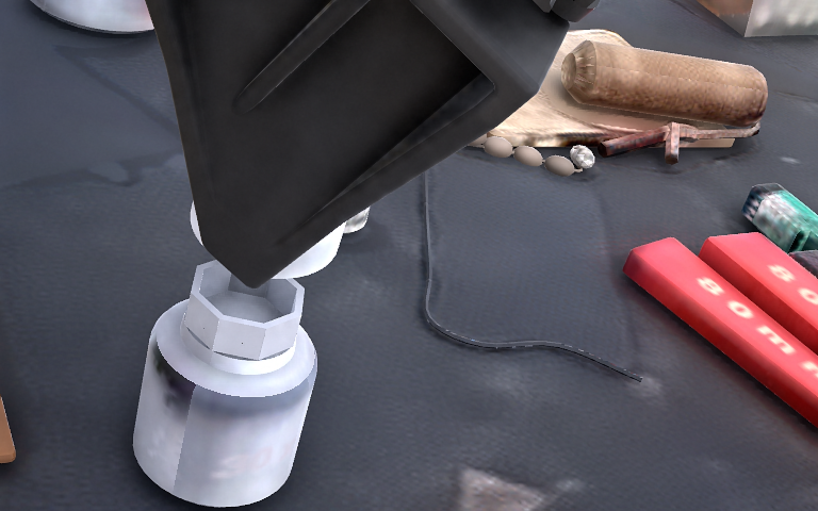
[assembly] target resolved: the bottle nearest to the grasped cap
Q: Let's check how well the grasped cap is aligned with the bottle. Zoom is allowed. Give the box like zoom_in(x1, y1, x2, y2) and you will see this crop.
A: zoom_in(170, 130, 390, 350)
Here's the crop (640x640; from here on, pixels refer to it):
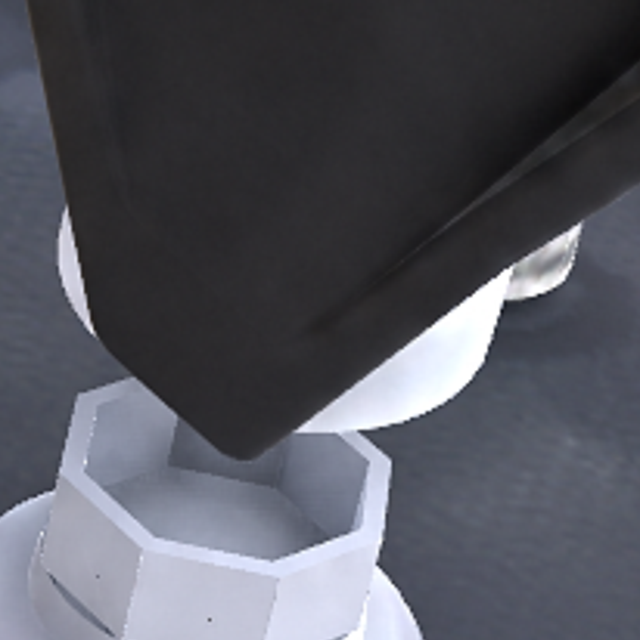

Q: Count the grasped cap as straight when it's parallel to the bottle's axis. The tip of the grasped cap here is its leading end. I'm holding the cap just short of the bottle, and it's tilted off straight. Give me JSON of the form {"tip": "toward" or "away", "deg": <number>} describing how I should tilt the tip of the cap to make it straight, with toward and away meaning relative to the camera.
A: {"tip": "toward", "deg": 6}

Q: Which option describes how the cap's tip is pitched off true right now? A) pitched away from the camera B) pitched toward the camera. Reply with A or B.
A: A

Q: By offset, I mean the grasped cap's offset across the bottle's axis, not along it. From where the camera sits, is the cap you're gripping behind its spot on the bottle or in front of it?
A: Behind

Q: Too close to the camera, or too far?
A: Too far.

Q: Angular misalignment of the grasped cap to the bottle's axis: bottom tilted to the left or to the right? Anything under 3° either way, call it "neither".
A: neither

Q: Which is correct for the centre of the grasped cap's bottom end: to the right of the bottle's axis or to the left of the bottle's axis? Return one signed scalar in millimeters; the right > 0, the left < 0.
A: 0
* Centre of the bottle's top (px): (229, 465)
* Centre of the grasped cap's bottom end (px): (273, 300)
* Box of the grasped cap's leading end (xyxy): [55, 161, 486, 449]
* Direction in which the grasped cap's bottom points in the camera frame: [-0.27, 0.73, 0.62]
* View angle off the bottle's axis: 54°
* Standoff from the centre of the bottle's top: 12 mm
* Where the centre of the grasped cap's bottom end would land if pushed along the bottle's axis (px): (238, 447)
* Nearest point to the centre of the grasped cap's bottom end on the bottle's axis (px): (264, 318)
